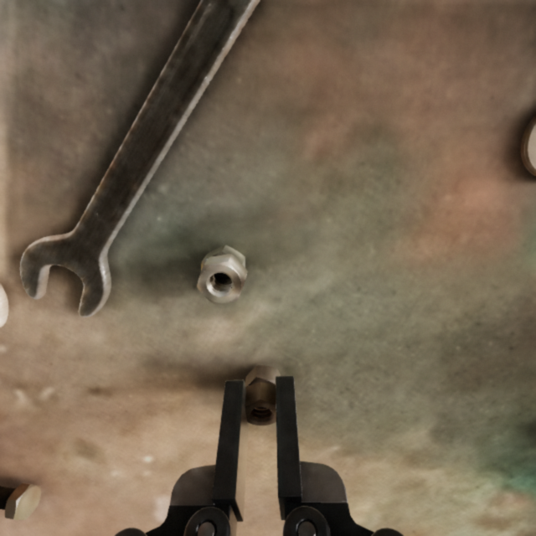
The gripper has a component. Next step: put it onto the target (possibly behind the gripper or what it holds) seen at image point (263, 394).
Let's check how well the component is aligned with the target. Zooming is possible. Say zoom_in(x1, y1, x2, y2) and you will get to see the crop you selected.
zoom_in(190, 330, 290, 430)
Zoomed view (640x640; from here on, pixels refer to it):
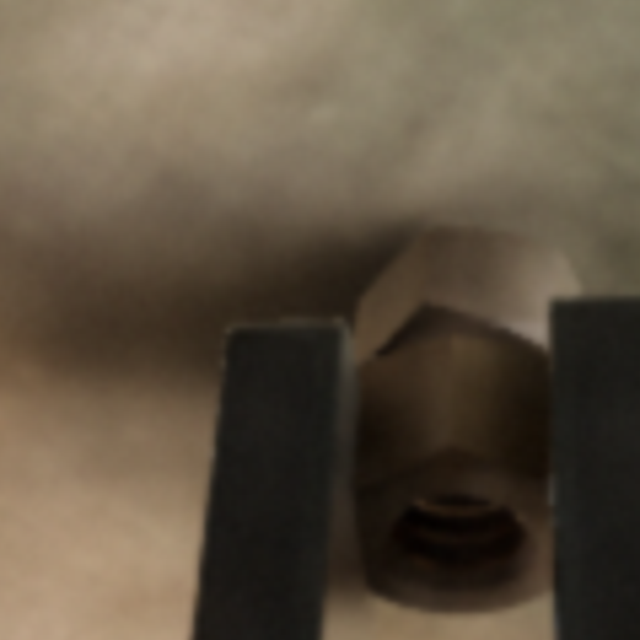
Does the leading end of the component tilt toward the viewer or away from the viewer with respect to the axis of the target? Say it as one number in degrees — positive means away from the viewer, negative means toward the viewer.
-11
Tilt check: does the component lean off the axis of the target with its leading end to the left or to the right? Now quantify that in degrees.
4° left
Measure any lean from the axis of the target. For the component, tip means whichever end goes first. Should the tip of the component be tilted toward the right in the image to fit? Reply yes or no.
yes
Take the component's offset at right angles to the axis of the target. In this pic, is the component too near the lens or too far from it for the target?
Too near
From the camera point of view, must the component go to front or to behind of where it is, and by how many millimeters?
To behind, 3 mm
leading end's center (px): (460, 412)
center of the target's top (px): (471, 411)
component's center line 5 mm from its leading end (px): (459, 486)
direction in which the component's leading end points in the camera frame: [0.00, -0.54, 0.84]
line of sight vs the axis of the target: 43°
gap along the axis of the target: 4 mm
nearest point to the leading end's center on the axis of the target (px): (466, 455)
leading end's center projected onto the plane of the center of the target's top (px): (465, 368)
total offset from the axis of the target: 3 mm
